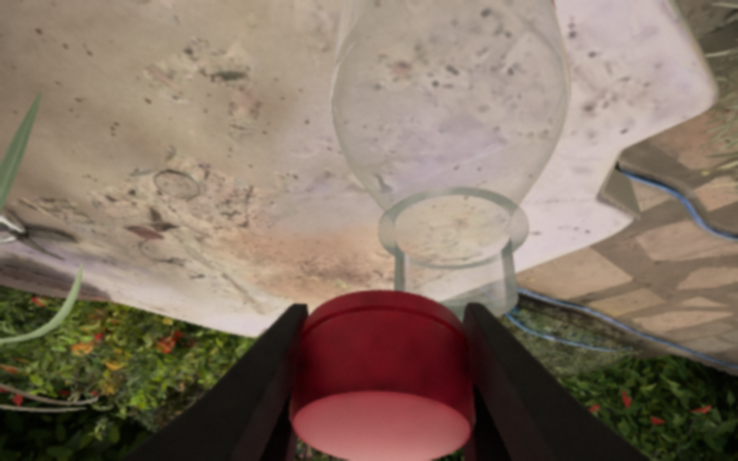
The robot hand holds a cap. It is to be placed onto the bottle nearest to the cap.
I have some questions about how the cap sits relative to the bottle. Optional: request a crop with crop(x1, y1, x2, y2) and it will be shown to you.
crop(120, 11, 570, 461)
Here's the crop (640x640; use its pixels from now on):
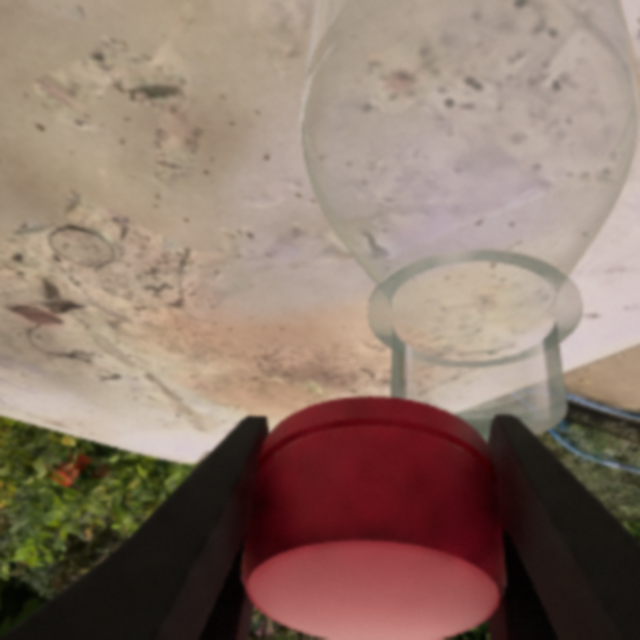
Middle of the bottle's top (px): (476, 413)
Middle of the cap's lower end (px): (375, 468)
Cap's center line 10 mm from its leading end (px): (373, 537)
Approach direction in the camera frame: [0.06, -0.85, 0.53]
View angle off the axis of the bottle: 67°
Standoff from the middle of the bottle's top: 9 mm
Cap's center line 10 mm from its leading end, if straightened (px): (372, 543)
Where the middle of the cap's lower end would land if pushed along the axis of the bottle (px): (378, 407)

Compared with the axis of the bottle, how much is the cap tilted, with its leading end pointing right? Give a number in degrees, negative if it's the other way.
-2

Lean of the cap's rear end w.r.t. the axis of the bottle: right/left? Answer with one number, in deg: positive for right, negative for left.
+2

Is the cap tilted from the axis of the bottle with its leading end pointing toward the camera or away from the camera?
Away
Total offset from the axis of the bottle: 14 mm
